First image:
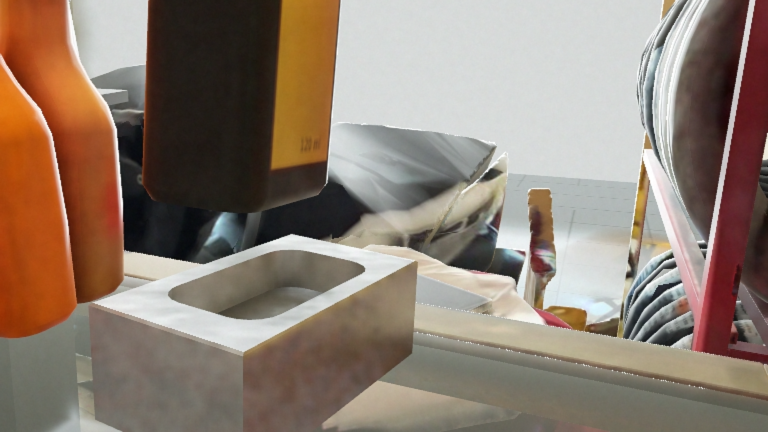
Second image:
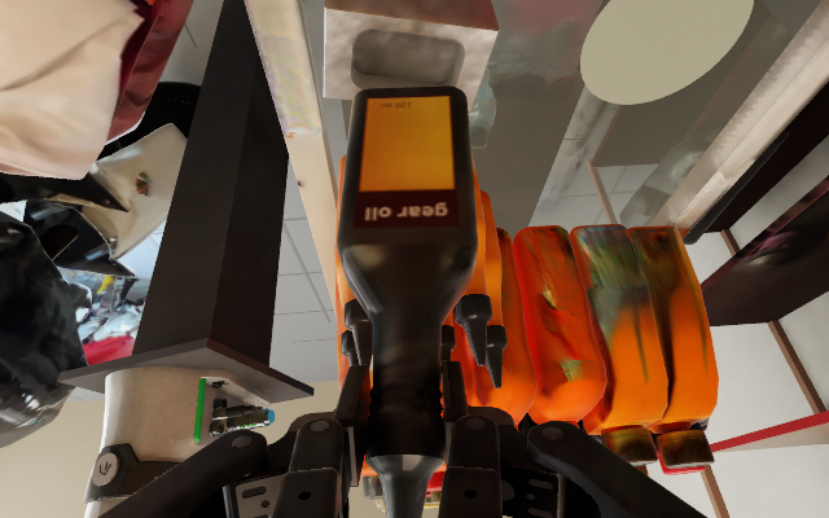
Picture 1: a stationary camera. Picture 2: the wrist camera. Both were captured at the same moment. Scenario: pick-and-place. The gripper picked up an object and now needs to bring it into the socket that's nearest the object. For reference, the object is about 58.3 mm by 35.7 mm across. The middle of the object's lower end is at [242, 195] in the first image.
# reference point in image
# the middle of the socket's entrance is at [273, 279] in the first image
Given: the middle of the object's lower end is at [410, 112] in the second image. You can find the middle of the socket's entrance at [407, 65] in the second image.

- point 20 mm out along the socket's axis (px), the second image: [409, 90]
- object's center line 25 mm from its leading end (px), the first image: [247, 109]
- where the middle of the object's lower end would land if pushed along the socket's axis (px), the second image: [407, 82]
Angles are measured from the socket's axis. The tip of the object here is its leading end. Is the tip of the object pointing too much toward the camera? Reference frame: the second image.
No
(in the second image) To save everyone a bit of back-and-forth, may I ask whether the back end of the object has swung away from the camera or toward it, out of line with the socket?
Toward
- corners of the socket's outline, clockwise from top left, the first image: [152, 294], [285, 246], [377, 266], [257, 326]
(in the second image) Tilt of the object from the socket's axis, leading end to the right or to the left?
right
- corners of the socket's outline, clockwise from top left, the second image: [354, 26], [469, 40], [452, 98], [349, 88]
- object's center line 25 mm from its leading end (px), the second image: [409, 145]
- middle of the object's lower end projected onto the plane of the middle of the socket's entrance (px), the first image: [242, 274]
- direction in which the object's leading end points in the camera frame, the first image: [-0.09, 0.98, 0.17]
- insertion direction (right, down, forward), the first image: [-0.05, 0.97, 0.24]
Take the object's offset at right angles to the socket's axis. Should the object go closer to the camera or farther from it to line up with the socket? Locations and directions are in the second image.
Closer
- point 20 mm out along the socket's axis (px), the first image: [274, 213]
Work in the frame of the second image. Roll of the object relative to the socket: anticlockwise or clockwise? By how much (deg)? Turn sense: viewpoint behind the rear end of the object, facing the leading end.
13 deg anticlockwise
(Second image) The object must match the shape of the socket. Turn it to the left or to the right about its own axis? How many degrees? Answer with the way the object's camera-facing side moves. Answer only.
13 deg right
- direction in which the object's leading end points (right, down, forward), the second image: [0.01, -0.84, 0.54]
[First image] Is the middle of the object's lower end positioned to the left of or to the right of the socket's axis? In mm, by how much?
9 mm left
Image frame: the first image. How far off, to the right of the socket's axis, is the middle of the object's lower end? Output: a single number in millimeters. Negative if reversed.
-9
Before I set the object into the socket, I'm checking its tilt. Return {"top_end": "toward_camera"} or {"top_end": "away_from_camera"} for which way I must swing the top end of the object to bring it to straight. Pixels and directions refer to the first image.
{"top_end": "toward_camera"}
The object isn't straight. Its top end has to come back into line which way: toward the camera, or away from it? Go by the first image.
toward
